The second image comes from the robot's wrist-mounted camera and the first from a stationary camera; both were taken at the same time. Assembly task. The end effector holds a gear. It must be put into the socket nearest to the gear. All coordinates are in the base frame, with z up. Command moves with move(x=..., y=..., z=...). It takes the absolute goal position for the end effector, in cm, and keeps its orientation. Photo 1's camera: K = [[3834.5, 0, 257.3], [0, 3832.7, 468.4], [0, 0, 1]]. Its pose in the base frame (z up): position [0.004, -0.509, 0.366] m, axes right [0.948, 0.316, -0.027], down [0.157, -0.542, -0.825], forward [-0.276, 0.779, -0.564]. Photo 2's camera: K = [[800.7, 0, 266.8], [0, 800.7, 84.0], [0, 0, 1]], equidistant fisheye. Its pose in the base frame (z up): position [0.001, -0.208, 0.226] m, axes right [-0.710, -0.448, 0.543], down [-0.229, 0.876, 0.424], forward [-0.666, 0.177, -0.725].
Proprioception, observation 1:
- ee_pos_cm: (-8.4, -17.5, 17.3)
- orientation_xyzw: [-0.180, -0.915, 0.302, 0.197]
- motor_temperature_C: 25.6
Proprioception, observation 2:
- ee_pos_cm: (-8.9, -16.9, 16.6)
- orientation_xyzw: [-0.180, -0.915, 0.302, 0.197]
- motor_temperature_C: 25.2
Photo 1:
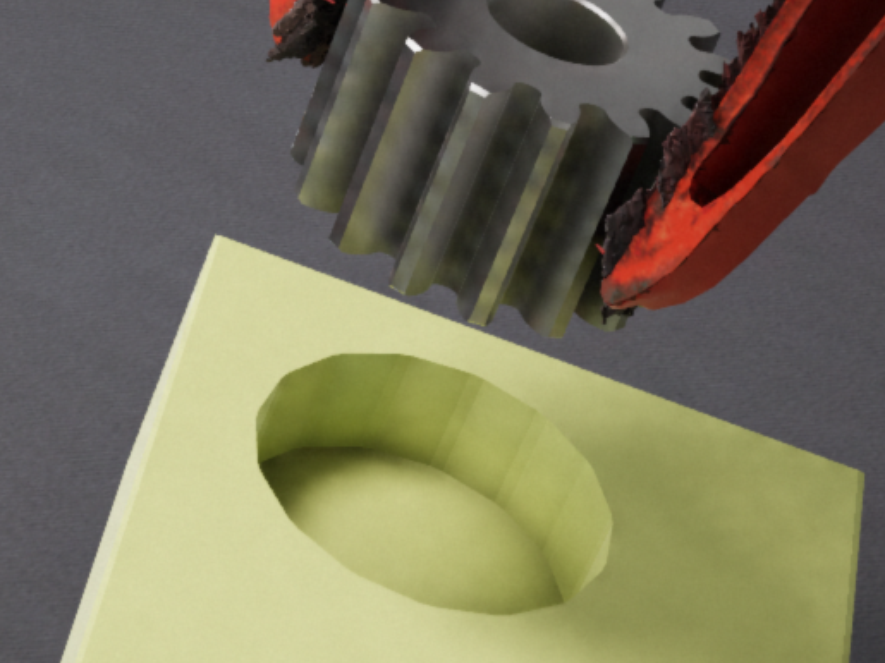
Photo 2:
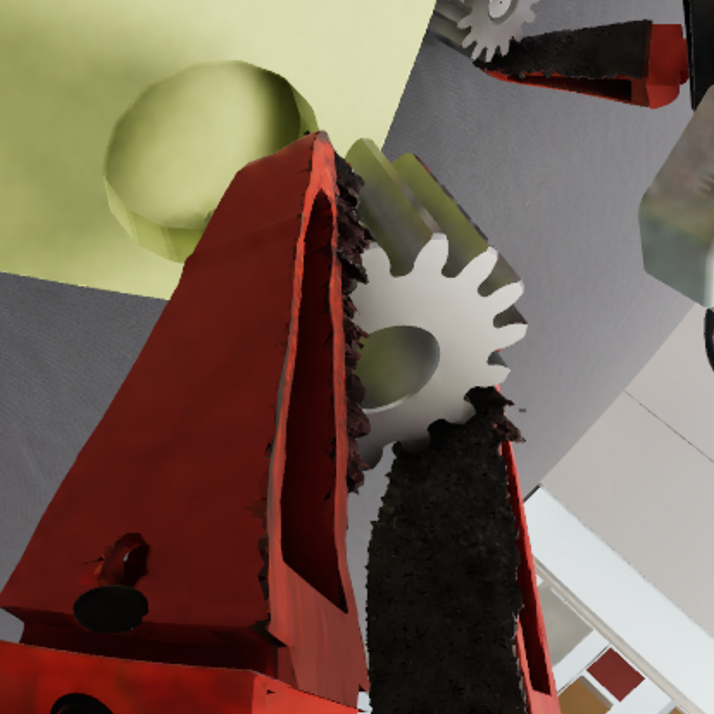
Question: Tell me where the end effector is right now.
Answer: (-8.9, -16.9, 16.6)
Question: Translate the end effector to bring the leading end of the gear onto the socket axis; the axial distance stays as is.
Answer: move(x=-8.2, y=-16.4, z=16.3)
